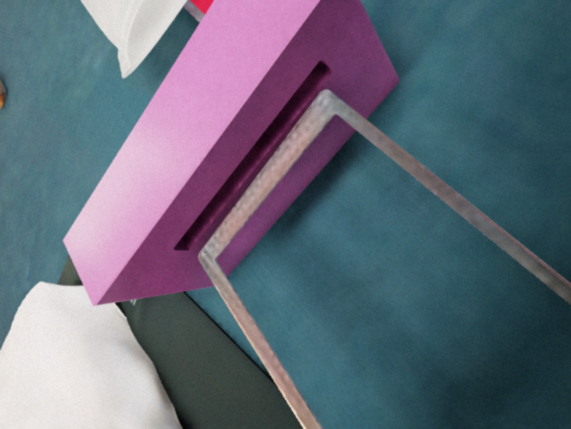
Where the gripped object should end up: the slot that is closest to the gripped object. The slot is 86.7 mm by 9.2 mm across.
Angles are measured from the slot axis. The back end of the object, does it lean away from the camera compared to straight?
No

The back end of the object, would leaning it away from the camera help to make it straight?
Yes

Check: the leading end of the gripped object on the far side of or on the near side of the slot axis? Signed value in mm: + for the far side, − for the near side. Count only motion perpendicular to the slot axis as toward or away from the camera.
8

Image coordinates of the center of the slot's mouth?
[246, 167]

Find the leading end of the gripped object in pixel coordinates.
[256, 180]

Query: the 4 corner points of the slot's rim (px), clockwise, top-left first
[321, 58], [333, 71], [189, 250], [171, 250]

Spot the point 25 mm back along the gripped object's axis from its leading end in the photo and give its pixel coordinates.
[296, 225]

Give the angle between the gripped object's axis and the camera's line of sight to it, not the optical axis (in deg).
54°

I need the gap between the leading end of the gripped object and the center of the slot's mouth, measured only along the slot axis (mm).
2 mm

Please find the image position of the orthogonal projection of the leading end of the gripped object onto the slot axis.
[249, 171]

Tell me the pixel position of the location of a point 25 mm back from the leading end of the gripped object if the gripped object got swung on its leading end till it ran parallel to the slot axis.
[297, 227]

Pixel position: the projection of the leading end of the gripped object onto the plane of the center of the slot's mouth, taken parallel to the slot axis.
[254, 176]
